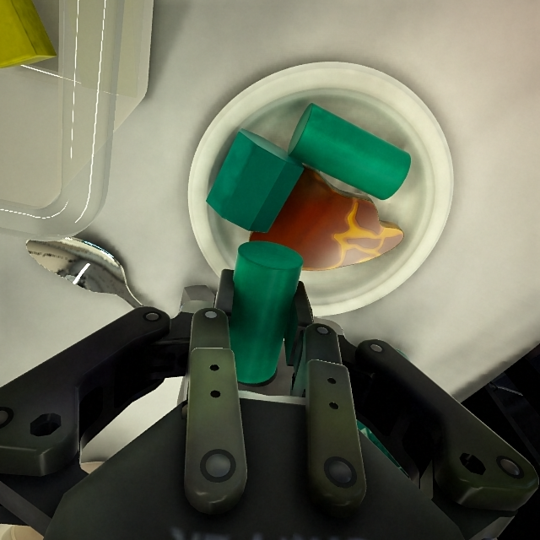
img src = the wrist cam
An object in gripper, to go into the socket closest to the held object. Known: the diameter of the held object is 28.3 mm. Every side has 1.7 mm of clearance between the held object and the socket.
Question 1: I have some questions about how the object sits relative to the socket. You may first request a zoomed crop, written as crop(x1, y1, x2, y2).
crop(80, 230, 390, 540)
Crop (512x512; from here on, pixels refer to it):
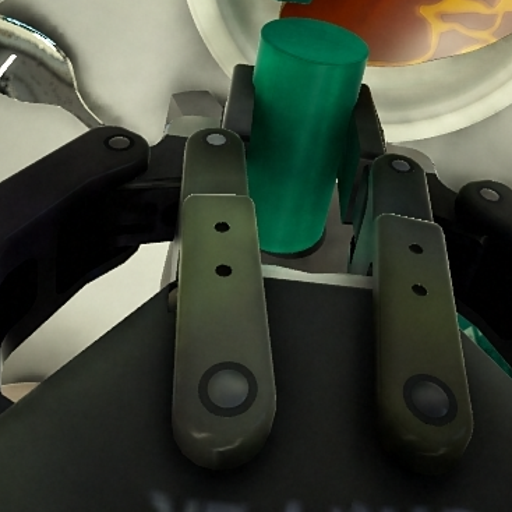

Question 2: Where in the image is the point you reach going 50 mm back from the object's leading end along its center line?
(308, 71)

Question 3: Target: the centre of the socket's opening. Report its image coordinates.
(281, 221)

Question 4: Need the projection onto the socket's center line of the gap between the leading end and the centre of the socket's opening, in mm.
16 mm

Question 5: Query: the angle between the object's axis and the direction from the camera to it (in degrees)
50°

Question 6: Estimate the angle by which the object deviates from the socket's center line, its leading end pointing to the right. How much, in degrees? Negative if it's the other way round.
6

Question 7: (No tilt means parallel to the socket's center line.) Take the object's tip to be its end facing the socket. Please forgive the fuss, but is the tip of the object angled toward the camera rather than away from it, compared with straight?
Yes

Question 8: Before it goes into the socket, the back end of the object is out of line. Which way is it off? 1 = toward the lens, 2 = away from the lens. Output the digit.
2

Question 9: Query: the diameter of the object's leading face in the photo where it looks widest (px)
95 px

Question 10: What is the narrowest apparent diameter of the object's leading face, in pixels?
63 px

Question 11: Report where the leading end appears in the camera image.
(276, 219)

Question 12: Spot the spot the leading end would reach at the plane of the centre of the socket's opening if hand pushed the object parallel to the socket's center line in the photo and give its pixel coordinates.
(263, 256)

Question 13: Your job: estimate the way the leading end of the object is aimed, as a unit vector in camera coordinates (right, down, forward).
[-0.19, 0.89, 0.42]

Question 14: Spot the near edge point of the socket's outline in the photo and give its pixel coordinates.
(269, 255)

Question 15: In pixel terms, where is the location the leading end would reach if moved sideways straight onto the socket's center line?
(293, 186)

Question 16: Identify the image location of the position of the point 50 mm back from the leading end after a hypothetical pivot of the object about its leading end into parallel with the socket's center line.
(325, 81)

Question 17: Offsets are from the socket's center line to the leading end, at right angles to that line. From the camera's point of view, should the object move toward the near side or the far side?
Toward the far side.

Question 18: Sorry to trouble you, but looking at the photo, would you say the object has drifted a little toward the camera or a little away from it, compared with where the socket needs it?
toward

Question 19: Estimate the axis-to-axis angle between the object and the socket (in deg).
7°
